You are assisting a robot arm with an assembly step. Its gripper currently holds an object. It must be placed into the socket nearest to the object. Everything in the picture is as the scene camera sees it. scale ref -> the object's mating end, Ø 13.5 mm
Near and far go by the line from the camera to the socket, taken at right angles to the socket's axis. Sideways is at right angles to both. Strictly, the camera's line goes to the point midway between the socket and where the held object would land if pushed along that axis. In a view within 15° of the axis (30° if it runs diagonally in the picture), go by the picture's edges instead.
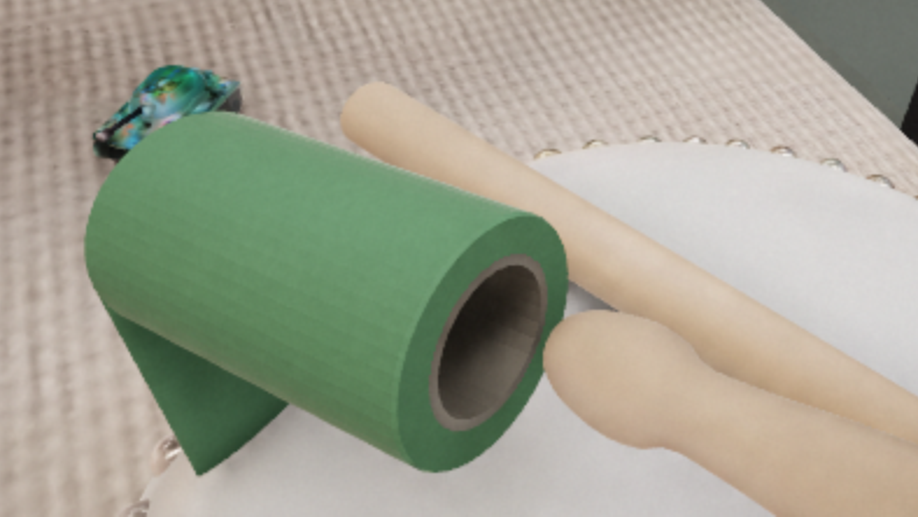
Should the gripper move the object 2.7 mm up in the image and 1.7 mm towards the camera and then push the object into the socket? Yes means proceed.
No. That move goes the wrong way. Tilt the object's rear end 4.0° up in the image and 8.8° towards the camera, pivoting on its leading end. Move the object 2.7 mm down in the image and 1.7 mm towards the camera. Then guide it straight in.
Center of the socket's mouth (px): [493, 341]
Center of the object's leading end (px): [552, 338]
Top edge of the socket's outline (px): [527, 266]
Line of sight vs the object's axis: 71.2°
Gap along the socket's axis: 6.0 mm
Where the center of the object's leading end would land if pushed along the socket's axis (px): [510, 321]
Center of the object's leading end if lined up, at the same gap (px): [535, 359]
